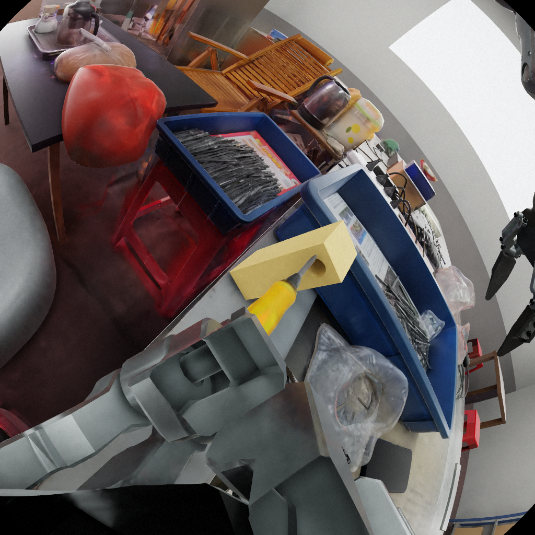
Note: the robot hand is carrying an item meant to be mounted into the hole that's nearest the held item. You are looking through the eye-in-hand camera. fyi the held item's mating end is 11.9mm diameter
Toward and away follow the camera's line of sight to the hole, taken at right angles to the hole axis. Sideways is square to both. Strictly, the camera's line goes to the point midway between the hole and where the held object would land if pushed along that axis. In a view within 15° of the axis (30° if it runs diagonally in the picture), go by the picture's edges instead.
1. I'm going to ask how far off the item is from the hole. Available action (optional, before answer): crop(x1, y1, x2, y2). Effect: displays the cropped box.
crop(250, 190, 350, 290)
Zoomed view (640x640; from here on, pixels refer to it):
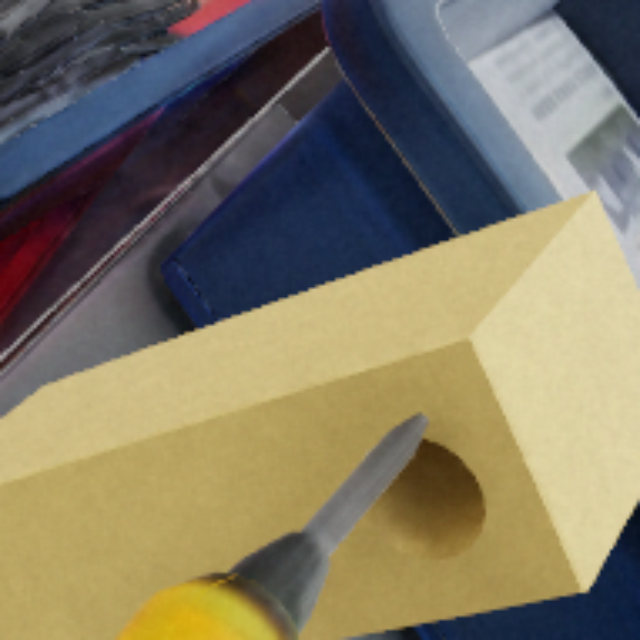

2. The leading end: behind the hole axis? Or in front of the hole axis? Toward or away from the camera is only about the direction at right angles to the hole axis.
in front

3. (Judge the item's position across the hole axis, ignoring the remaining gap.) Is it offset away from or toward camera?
Toward

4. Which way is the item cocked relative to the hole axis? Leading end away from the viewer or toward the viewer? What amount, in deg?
1 degree toward

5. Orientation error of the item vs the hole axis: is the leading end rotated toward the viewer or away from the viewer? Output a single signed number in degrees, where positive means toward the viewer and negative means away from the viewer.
1
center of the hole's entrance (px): (419, 499)
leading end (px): (420, 420)
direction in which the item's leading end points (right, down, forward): [0.53, -0.48, 0.70]
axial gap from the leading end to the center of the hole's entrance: 0.3 cm
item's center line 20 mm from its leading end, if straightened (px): (336, 519)
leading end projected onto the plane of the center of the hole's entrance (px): (433, 405)
